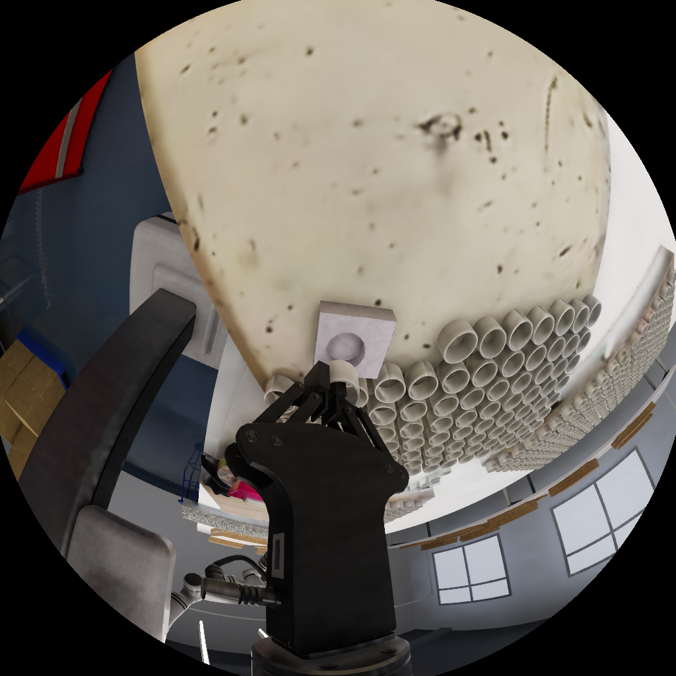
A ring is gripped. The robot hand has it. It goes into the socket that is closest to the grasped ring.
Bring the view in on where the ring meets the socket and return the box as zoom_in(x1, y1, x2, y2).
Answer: zoom_in(280, 290, 400, 410)
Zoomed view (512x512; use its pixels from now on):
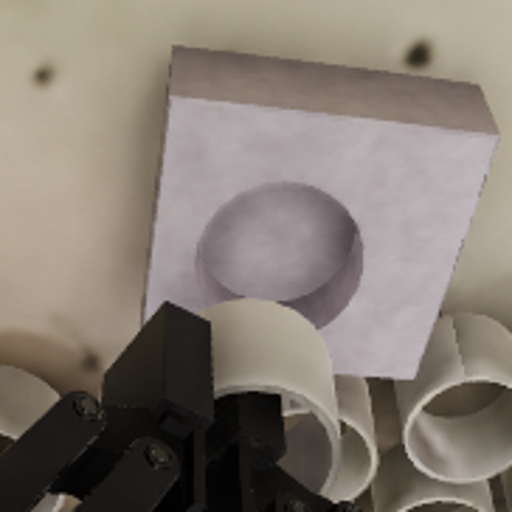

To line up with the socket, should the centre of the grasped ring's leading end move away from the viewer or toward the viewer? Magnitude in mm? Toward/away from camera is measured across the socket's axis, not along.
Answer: toward, 6 mm

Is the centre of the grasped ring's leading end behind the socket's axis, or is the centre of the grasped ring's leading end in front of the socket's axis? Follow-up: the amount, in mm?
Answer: behind, 6 mm

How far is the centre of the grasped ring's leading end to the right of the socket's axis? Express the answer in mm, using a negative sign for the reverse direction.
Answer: -7

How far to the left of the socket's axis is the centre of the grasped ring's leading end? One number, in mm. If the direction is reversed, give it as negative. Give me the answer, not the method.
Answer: 7

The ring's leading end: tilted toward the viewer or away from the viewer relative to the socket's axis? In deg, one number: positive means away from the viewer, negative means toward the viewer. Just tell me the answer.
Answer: 1
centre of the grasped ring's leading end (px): [244, 378]
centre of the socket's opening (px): [279, 267]
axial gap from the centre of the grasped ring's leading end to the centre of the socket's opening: 20 mm
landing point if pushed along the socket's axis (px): [241, 293]
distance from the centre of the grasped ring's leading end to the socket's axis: 9 mm
